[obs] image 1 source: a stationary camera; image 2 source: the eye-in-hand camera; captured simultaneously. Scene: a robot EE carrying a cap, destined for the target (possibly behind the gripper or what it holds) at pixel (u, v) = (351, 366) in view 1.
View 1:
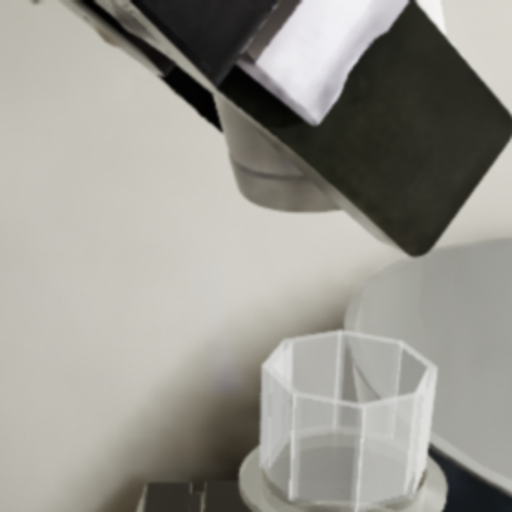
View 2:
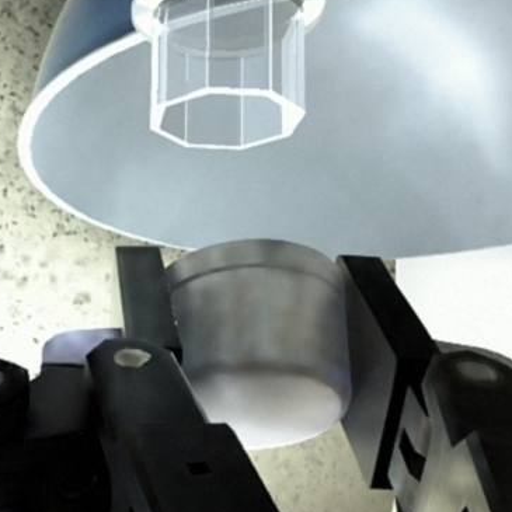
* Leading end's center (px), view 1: (349, 158)
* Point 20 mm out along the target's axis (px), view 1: (361, 237)
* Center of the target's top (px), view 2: (225, 121)
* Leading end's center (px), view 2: (245, 293)
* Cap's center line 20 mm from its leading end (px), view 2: (252, 402)
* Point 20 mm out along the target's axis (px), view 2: (223, 234)
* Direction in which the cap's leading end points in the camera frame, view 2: [0.03, -0.87, 0.50]
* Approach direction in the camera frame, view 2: [0.04, -0.98, 0.18]
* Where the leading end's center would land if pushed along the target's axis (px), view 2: (246, 120)
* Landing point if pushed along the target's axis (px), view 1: (336, 357)
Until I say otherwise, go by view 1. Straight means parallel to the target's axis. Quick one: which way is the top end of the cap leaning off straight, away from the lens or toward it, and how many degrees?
Toward the lens, 10°
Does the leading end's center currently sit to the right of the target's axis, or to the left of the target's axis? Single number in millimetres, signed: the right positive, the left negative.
-2.4
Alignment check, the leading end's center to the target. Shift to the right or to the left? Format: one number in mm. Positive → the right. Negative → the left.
2.4
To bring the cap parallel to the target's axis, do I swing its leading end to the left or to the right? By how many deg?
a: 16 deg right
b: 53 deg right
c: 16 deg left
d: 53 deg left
c
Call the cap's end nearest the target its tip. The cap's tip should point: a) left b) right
a
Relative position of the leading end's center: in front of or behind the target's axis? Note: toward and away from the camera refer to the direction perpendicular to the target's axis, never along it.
Behind
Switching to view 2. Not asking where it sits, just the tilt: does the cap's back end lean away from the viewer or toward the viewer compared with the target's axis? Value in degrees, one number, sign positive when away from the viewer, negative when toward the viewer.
-19
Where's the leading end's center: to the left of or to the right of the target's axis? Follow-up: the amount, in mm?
Right, 3.6 mm
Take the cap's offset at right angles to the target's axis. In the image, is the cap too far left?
No
